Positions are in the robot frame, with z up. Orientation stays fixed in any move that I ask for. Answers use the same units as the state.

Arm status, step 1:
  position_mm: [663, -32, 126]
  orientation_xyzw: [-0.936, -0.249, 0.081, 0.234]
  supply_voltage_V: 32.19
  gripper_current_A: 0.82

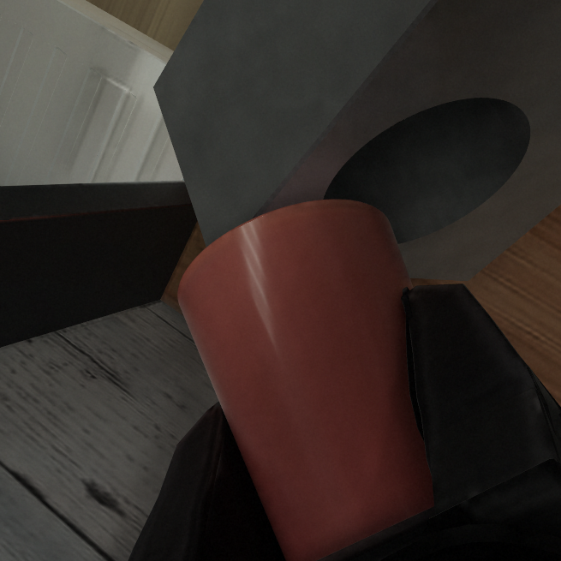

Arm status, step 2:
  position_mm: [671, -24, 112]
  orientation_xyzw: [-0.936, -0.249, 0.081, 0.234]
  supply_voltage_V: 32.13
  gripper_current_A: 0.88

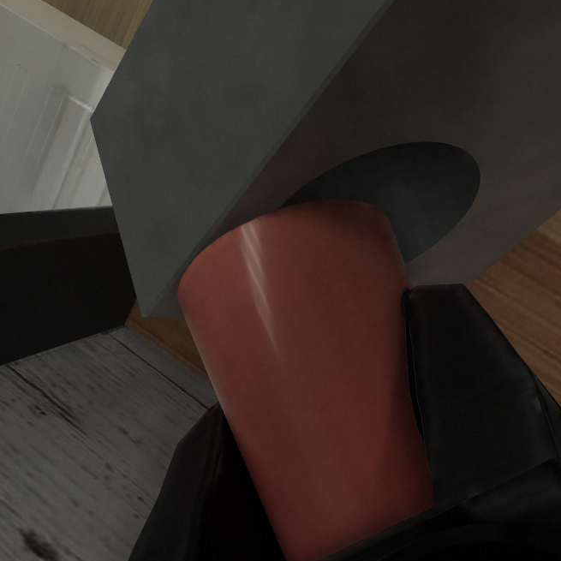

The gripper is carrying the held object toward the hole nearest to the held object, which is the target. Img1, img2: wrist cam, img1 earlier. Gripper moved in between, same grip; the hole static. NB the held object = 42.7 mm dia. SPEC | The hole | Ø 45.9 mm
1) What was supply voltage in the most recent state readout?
32.13 V
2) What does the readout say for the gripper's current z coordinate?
112 mm
